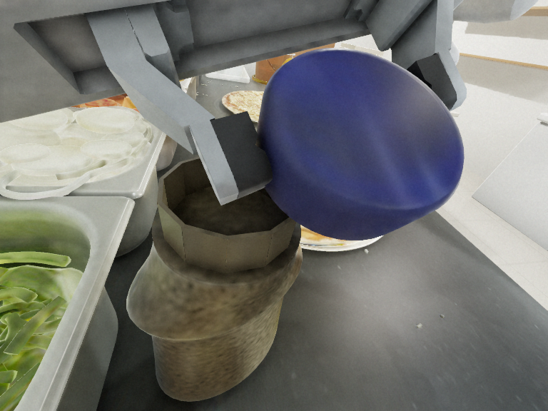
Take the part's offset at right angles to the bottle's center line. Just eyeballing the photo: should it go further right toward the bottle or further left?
It should go further left.
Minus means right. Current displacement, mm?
-33.2 mm
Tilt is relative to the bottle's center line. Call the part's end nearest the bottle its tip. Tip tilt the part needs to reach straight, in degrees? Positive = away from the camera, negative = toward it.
-27°
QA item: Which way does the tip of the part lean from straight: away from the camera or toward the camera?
The tip leans 27° away from the camera.
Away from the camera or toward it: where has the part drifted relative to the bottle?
Away from it
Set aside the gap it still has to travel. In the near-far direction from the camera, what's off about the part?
It's too far from the camera.
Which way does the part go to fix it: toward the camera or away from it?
Toward the camera, 7.3 mm.
